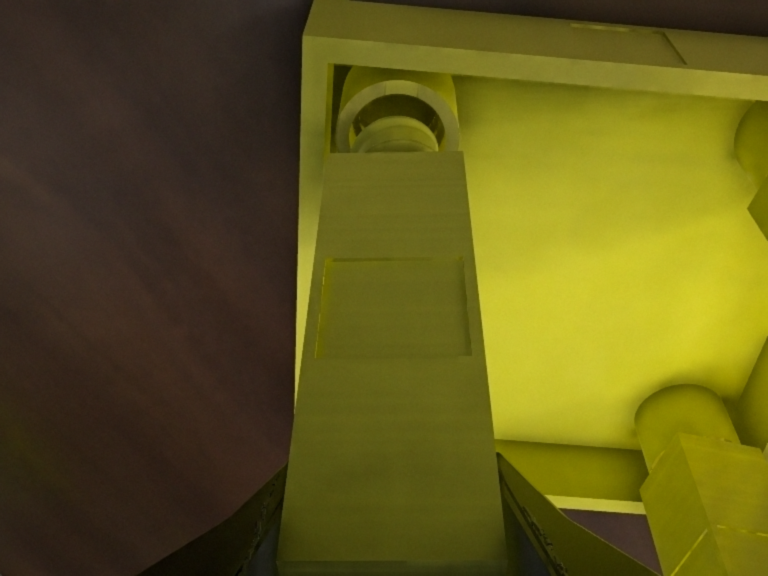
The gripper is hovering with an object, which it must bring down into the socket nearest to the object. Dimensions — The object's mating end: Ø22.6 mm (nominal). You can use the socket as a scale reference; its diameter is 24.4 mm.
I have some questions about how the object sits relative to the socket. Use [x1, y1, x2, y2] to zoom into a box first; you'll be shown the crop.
[230, 0, 670, 440]
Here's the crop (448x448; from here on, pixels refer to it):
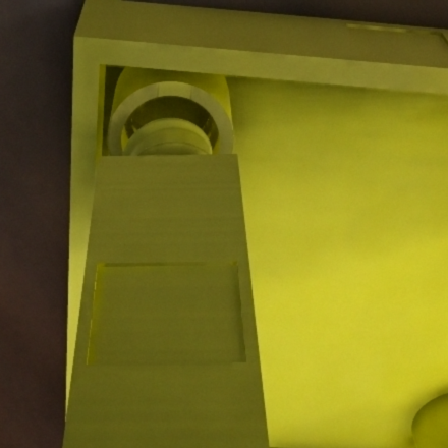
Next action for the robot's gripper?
Tilt the object's rear end 5° to the near side, pivoting on its leading end. Then guide it straight in.
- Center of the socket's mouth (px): (170, 142)
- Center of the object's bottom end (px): (170, 152)
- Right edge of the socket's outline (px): (219, 143)
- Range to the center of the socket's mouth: 21.7 cm
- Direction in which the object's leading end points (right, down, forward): [0.01, -0.65, 0.76]
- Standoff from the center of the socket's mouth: 5 mm
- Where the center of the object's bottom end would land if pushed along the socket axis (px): (170, 143)
